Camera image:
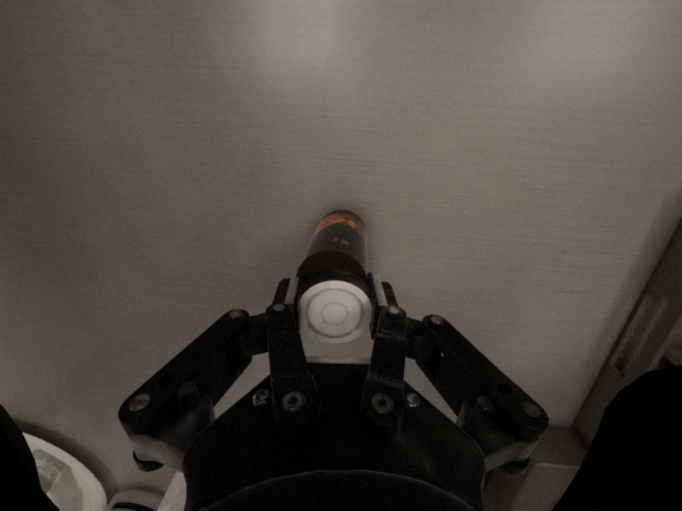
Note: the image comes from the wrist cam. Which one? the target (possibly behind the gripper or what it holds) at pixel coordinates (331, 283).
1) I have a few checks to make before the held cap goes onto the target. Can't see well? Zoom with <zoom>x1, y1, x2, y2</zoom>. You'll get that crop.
<zoom>270, 240, 430, 400</zoom>
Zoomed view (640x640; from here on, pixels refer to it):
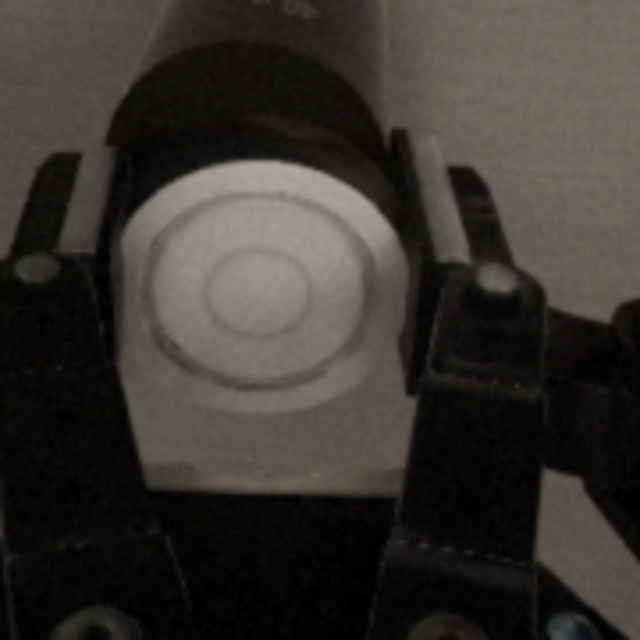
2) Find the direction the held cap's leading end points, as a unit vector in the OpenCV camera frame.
[0.00, -0.43, 0.90]
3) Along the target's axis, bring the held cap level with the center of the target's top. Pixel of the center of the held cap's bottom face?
[261, 234]
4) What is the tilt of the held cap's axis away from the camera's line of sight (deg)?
34°
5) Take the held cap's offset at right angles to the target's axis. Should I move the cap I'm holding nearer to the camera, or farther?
I should move it nearer.
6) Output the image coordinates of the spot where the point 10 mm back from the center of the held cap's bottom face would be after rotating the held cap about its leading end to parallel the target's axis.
[253, 281]
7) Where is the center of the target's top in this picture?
[245, 173]
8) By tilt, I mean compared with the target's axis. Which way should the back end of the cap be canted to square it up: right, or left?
It should be canted left.
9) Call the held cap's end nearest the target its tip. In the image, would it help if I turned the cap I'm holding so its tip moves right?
Yes
